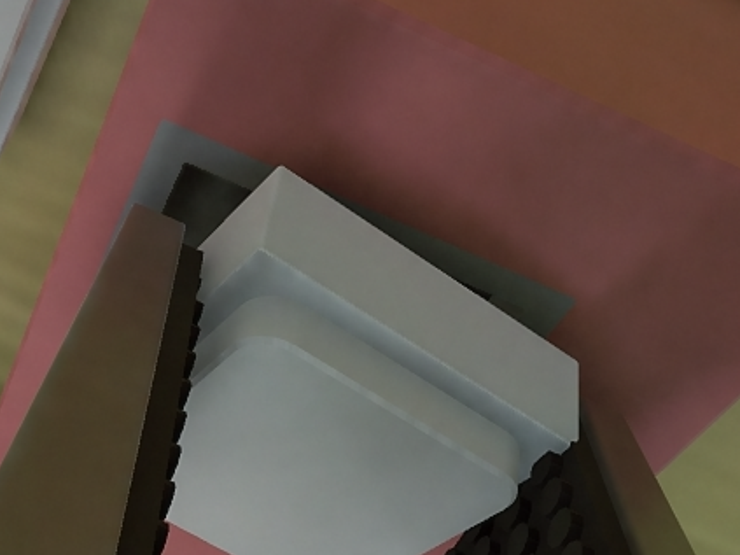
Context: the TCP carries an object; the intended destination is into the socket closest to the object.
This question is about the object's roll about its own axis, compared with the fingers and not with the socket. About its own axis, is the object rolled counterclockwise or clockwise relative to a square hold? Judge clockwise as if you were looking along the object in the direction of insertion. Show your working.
Across its leading end, its midline runs from (174, 269) to (455, 439)
Square in the fingers, that would run from (158, 290) to (476, 423)
So it's rolled about 12° clockwise
Answer: Clockwise
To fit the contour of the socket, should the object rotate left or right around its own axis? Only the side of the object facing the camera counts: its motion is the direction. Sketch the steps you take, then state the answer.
Across its leading end, its midline runs from (174, 269) to (455, 439)
Matched to the socket, that would run from (157, 293) to (478, 420)
So it's rolled about 13° right
Answer: Left
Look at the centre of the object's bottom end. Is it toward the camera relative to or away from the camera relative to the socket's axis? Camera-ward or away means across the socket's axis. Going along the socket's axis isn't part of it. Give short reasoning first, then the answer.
Leading end at (321, 358), socket at (285, 354)
Gap along the axis ≈ 4.7 mm
Pushed straight in, it lands at (328, 323)
Its miss has a component of 39.5 px toward the camera
Scale that way ≈ 7.81 px/mm
Offset = 39.5 / 7.81 = 5.1 mm
Answer: Toward
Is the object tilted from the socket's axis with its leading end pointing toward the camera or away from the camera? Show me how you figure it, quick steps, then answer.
If it were straight, the object would be seen about 44° from end-on
It's seen about 49° from end-on
Its tail end leans 49 - 44 = 5° away from the camera, so its leading end points toward the camera
Answer: Toward
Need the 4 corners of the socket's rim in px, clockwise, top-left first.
(184, 161), (526, 309), (366, 508), (80, 393)
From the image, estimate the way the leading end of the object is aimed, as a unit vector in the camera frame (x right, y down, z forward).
[0.18, -0.73, 0.65]
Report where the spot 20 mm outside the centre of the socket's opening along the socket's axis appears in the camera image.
(249, 521)
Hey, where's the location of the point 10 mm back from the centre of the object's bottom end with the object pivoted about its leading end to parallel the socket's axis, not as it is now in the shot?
(305, 441)
